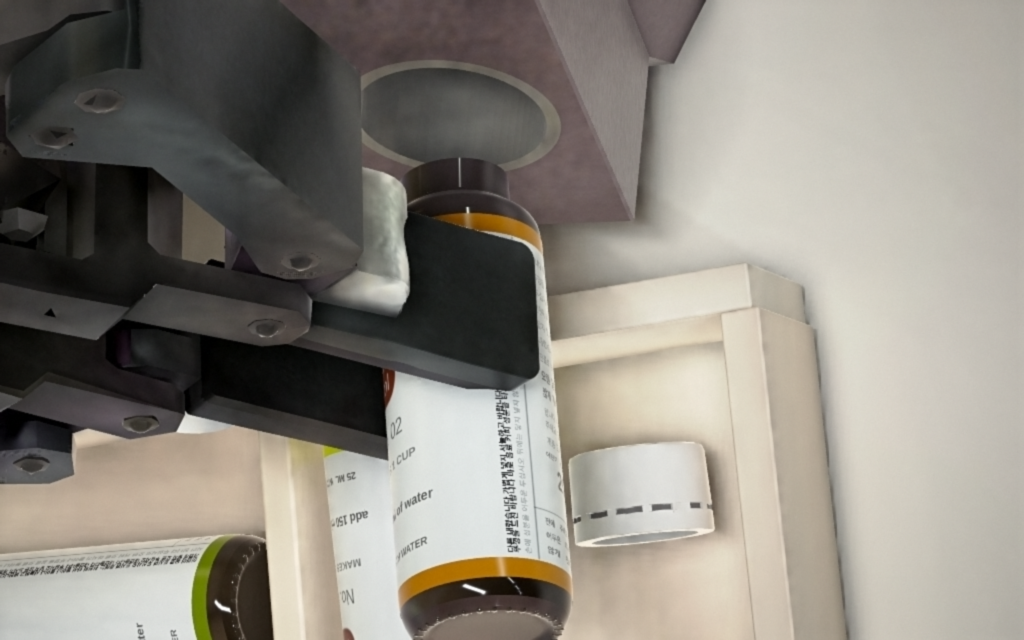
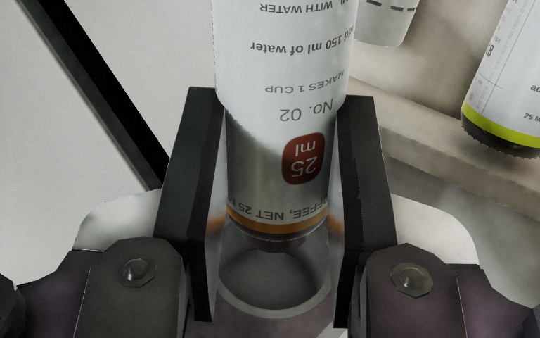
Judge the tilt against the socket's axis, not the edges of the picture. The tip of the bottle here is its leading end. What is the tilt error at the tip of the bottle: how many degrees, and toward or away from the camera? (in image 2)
9° toward the camera

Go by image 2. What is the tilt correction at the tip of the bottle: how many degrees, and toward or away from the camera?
9° away from the camera

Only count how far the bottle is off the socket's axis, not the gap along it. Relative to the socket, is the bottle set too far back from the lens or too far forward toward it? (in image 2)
Too far back from the lens, 2 mm.

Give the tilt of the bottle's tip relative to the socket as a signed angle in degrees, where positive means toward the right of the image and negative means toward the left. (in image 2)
+5°
